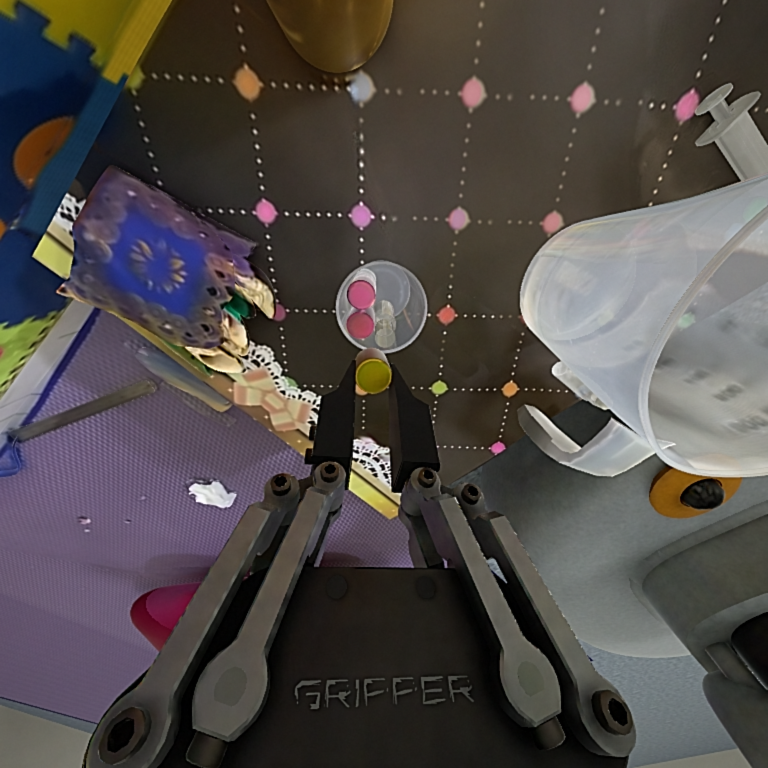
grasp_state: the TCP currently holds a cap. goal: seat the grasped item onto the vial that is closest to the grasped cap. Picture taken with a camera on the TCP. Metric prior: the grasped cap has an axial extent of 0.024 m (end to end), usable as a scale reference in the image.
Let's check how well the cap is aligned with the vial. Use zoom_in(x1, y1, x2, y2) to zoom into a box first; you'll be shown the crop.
zoom_in(320, 300, 430, 410)
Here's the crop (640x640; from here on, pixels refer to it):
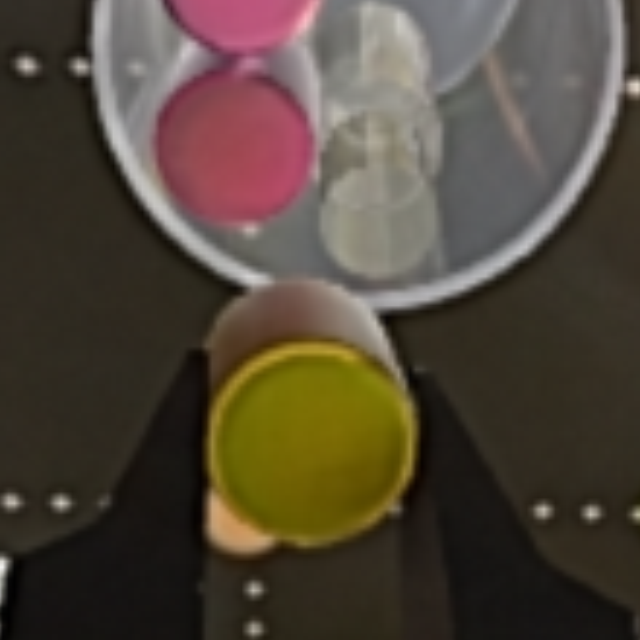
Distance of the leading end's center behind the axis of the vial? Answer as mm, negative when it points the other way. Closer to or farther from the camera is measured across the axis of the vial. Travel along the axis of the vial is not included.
2.8
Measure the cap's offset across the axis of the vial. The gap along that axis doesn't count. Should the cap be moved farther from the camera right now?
No
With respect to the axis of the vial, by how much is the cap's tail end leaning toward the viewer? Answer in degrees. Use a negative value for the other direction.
9
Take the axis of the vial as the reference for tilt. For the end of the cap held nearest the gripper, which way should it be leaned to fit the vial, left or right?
left
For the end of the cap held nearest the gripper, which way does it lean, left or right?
right
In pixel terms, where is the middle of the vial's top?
[378, 221]
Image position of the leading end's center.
[297, 370]
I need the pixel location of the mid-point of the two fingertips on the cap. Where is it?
[305, 373]
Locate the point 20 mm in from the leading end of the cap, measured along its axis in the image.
[309, 433]
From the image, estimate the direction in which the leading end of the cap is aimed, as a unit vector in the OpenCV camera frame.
[-0.09, -0.31, 0.95]
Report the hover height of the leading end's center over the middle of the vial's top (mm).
33.9 mm
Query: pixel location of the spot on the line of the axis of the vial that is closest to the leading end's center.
[385, 342]
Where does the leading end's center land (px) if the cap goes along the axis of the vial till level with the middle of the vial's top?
[305, 246]
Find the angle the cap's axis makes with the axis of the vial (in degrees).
10°
